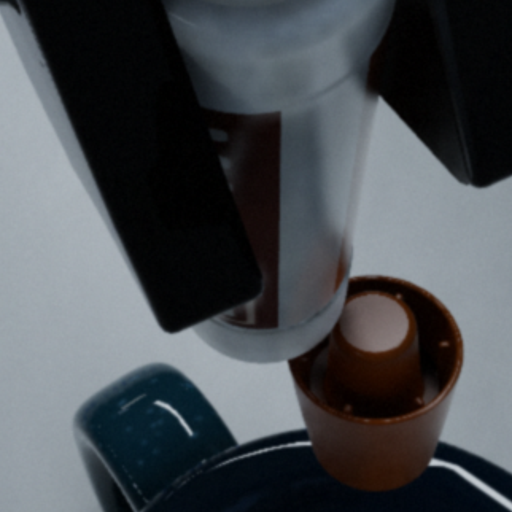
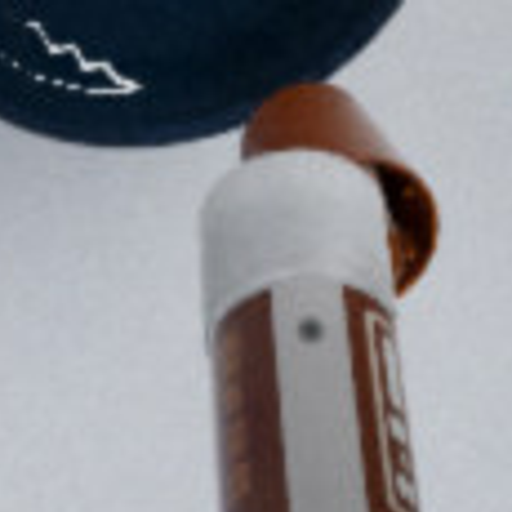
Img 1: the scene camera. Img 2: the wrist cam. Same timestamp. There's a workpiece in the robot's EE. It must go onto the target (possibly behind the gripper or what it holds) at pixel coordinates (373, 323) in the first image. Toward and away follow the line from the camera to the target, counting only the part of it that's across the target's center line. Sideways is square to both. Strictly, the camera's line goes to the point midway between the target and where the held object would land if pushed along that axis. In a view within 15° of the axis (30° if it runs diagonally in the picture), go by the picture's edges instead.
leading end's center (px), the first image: (260, 283)
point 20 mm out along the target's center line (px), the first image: (374, 224)
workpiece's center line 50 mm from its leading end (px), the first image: (256, 139)
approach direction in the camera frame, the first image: [0.25, 0.53, 0.81]
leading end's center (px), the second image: (289, 217)
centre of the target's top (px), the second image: (362, 267)
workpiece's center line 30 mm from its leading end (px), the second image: (311, 454)
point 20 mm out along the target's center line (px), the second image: (410, 371)
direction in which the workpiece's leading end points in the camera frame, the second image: [0.04, -0.82, 0.57]
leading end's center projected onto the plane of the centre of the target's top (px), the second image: (281, 200)
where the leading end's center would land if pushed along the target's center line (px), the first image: (262, 300)
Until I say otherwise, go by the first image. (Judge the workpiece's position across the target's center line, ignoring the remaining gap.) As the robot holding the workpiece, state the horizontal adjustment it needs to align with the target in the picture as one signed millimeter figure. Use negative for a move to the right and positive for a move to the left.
-11.6 mm
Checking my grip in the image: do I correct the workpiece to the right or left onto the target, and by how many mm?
Right, 11.6 mm
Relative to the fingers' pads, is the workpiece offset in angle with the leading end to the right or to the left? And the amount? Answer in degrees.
right, 1 degree
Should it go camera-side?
Yes.
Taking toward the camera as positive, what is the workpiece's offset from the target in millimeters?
-3.3 mm
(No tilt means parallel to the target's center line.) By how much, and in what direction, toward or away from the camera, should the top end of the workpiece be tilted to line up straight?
17° away from the camera
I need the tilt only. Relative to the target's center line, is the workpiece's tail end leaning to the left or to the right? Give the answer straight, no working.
right
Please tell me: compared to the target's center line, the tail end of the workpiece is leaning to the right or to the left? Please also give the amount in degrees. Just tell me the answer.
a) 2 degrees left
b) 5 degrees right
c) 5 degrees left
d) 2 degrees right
d
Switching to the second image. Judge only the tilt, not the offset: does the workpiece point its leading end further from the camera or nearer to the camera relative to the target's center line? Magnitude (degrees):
nearer, 12 degrees
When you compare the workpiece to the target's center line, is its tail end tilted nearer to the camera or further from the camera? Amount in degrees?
further, 12 degrees
